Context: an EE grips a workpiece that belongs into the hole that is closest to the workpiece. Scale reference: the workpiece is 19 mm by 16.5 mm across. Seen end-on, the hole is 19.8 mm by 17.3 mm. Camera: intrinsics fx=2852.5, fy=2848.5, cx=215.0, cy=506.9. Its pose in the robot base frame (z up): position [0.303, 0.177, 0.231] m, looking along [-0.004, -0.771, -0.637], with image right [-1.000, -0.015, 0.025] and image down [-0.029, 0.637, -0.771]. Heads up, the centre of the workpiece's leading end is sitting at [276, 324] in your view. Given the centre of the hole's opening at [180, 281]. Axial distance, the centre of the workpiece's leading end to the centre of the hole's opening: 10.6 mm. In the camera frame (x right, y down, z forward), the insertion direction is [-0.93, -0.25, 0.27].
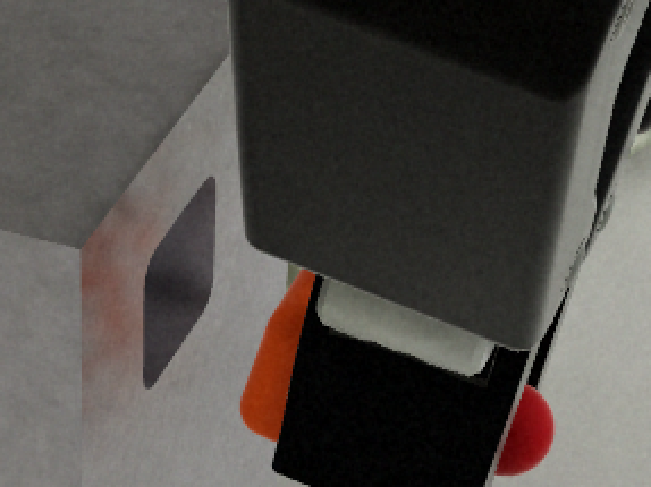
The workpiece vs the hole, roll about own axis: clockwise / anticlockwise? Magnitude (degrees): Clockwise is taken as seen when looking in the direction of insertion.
1° clockwise
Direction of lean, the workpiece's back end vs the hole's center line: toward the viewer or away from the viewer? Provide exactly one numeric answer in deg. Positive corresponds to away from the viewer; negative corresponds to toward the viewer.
9
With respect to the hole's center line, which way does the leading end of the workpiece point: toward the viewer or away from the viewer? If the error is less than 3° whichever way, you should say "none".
Toward
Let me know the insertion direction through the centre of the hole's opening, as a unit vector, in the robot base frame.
[0.94, -0.35, 0.00]
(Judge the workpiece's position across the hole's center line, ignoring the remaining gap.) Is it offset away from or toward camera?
Away
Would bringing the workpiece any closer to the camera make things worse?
No
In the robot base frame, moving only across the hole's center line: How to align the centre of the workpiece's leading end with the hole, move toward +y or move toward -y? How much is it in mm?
0.4 mm +y
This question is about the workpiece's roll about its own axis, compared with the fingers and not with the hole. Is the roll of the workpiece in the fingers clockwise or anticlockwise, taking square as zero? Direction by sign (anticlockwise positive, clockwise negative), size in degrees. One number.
0
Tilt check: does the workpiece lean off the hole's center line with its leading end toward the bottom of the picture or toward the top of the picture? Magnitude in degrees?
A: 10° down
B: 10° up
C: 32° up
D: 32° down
B
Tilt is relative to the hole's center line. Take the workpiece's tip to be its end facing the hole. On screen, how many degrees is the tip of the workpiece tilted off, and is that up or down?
10°, up
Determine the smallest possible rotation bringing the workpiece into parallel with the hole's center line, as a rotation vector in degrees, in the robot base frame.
[5, 13, 0]
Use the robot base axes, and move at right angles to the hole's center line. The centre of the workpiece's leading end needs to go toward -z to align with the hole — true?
No
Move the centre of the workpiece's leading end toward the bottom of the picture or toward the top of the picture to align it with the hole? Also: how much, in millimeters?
2.0 mm up
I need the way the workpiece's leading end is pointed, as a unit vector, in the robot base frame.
[0.91, -0.33, 0.23]
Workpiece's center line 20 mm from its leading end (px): [452, 405]
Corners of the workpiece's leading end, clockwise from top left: [325, 223], [285, 333], [227, 427], [266, 315]
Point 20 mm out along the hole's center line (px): [362, 326]
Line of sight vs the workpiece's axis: 84°
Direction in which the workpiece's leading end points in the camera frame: [-0.90, -0.42, 0.10]
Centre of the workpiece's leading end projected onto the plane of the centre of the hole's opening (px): [181, 301]
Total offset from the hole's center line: 2.8 mm
